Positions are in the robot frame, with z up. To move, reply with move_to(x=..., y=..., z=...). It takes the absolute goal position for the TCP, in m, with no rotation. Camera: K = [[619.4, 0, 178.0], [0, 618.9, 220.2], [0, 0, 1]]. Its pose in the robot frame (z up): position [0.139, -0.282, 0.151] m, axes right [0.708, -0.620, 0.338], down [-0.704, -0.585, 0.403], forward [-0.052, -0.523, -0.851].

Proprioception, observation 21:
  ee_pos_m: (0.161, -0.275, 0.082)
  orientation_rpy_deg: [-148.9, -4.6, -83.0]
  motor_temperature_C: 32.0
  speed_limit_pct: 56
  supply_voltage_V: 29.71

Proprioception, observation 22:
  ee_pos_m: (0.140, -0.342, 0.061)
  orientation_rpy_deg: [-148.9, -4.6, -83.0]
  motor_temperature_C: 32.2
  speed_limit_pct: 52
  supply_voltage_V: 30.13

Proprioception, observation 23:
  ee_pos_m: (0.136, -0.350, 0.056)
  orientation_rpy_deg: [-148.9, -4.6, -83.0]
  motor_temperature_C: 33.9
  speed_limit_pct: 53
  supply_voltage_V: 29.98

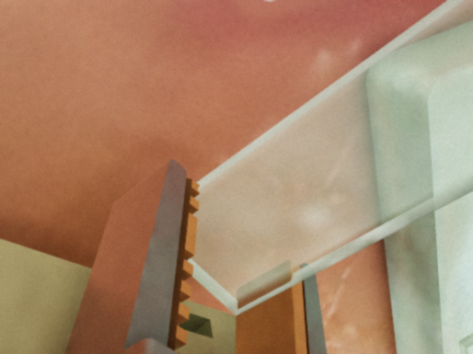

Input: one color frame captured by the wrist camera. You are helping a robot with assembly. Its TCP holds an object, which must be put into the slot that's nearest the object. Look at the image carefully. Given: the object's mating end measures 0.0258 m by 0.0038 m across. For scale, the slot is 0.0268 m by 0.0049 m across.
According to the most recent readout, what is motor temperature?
33.9 C

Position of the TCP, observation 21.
(0.161, -0.275, 0.082)

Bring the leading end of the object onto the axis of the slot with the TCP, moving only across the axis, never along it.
move_to(x=0.137, y=-0.353, z=0.056)
